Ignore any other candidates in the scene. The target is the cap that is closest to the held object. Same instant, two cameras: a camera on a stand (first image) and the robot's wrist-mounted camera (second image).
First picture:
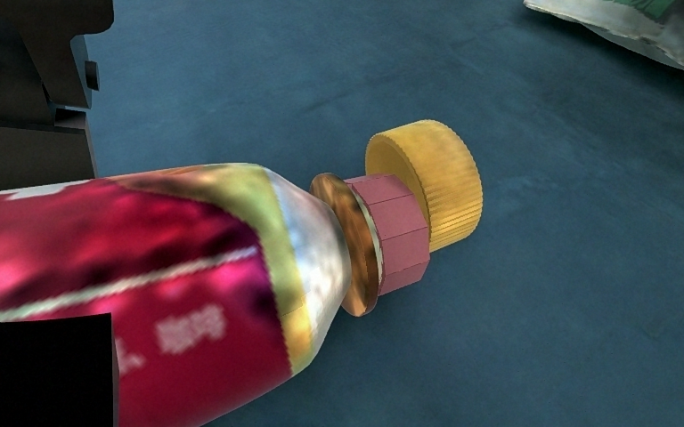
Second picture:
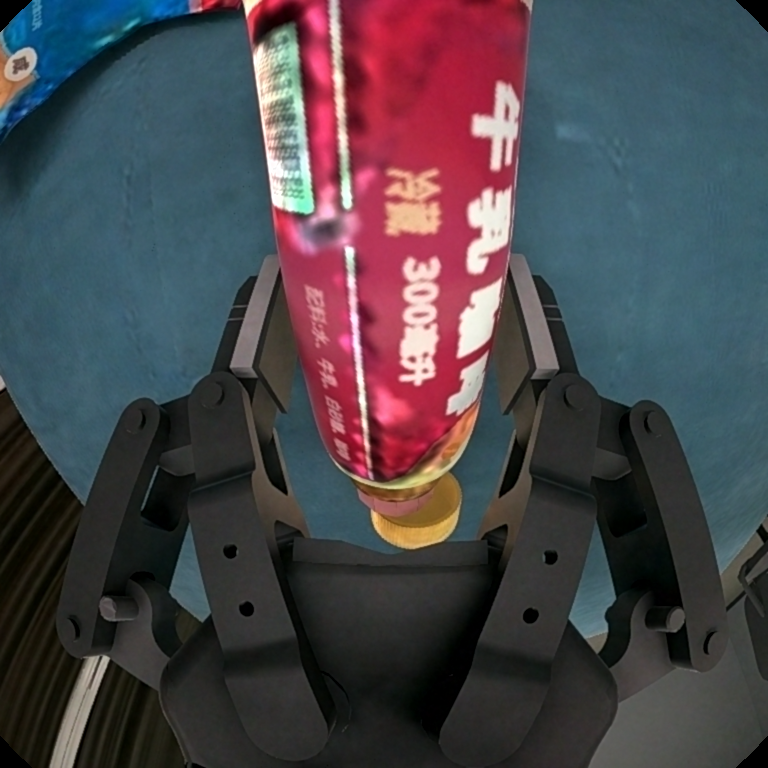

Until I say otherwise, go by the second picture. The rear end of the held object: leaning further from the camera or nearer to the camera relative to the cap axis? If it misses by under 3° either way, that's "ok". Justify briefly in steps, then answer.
If it were straight, the held object would be seen about 44° from end-on
It's seen about 33° from end-on
Its rear end leans 44 - 33 = 11° nearer to the camera, so its leading end points further from the camera
=> Nearer
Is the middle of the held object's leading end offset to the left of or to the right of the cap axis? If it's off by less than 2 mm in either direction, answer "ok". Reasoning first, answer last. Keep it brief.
Leading end at [395, 482], cap at [415, 491]
Gap along the axis ≈ 4.0 mm
Pushed straight in, it lands at [395, 488]
Its miss has a component of 20.3 px to the left
Scale that way ≈ 2.41 px/mm
Offset = 20.3 / 2.41 = 8.4 mm
=> Left
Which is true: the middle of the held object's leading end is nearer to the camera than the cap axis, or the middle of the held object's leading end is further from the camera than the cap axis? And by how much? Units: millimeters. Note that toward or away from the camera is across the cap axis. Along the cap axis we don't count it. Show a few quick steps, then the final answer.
The second picture: leading end at [395, 482], cap at [415, 491]
The first picture: leading end at [392, 227], cap at [391, 197]
Let g be the gap along the axis, d the offset away from the second picture's camera, and s the offset to the right in the second picture
s ≈ -8.4 mm
In the second picture it looks 3.6 mm out along the axis: 0.67 g + 0.74 d + 0.03 s = 3.6
In the first picture it looks 2.9 mm out along the axis: 0.92 g + 0.35 d + 0.16 s = 2.9
Solving: g = 4.0 mm, d = 1.6 mm
=> 1.6 mm further
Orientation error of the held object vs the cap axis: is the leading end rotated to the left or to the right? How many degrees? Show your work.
Leading end at [395, 482]
50 mm back along its center line: [395, 392]
If it were straight, that would be at [393, 375]
The difference has a component of 2.3 px to the right
At about 3.15 px/mm, that's 2.3 / 3.15 = 0.7 mm
Its rear end leans asin(0.7 / 50) = 1° that way, so its leading end points to the left
=> 1° left
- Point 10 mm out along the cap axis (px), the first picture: [361, 208]
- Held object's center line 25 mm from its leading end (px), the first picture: [310, 252]
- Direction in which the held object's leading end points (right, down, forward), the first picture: [0.91, -0.23, 0.35]
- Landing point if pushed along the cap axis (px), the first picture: [404, 223]
